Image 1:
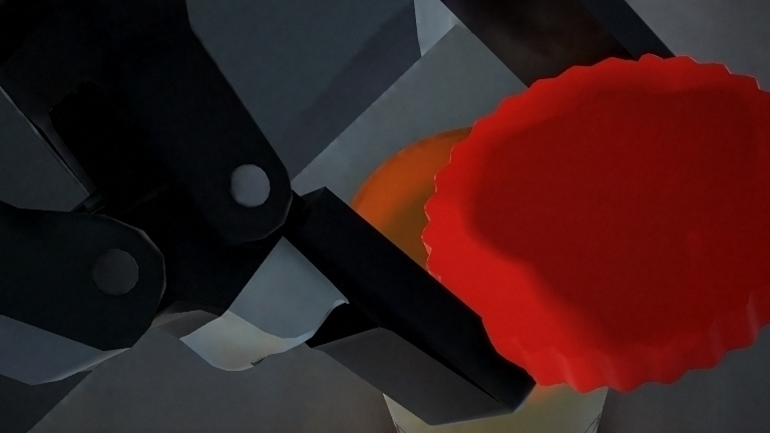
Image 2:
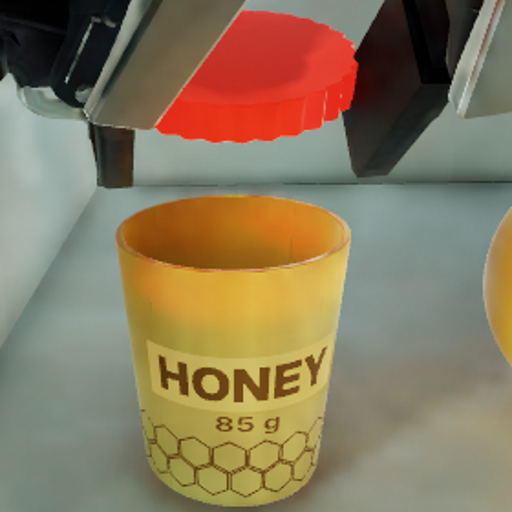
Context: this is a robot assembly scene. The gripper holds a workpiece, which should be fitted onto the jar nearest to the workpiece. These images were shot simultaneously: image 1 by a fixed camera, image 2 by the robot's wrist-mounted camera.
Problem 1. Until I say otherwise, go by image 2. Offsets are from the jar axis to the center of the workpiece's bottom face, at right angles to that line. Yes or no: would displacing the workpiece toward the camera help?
Yes
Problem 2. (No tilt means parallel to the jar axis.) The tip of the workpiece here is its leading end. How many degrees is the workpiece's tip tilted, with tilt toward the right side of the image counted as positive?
-2.5°
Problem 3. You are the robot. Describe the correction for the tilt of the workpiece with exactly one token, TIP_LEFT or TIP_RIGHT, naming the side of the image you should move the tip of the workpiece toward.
TIP_RIGHT
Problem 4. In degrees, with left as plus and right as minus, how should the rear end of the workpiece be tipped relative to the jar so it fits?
+2.5°
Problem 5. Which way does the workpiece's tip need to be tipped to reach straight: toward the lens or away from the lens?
Toward the lens, by 15.1°.
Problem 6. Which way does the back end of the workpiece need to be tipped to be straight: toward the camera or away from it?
The back end needs to be tipped away from the camera.
